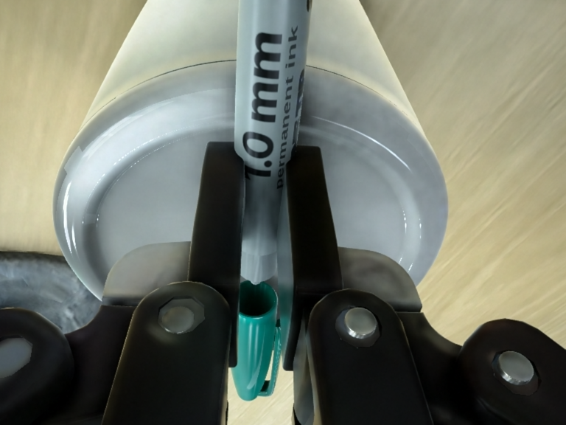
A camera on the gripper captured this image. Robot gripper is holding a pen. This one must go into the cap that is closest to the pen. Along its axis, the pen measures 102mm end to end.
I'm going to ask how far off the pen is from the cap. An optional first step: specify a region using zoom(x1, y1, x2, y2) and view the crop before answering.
zoom(170, 190, 350, 370)
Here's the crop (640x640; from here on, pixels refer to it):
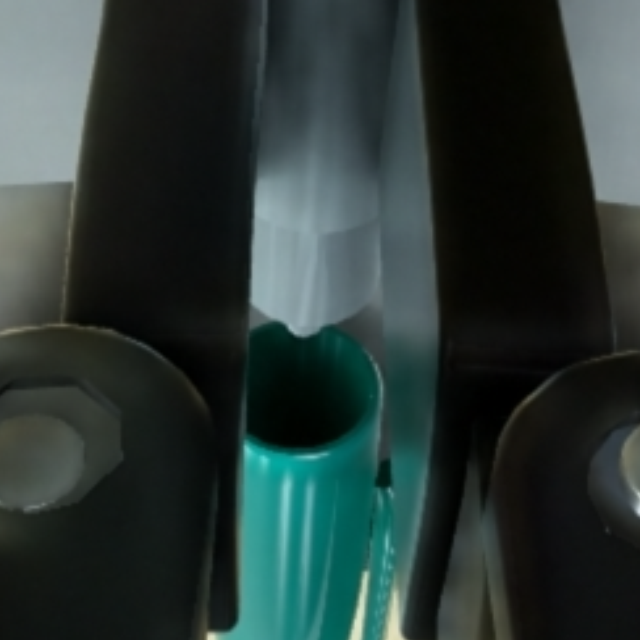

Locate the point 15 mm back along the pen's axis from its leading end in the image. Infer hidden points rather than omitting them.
(314, 186)

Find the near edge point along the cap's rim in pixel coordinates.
(293, 449)

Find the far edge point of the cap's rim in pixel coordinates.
(300, 324)

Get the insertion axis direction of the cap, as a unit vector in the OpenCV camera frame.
[-0.07, 0.72, 0.69]

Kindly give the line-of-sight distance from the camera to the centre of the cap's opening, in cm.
13.1 cm

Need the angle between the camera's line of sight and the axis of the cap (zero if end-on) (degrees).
36

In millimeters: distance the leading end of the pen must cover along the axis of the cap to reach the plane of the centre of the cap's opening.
6.9 mm

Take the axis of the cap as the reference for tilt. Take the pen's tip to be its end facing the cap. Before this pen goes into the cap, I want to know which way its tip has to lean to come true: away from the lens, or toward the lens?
Toward the lens

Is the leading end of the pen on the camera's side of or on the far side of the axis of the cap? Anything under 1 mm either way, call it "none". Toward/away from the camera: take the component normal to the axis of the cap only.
none
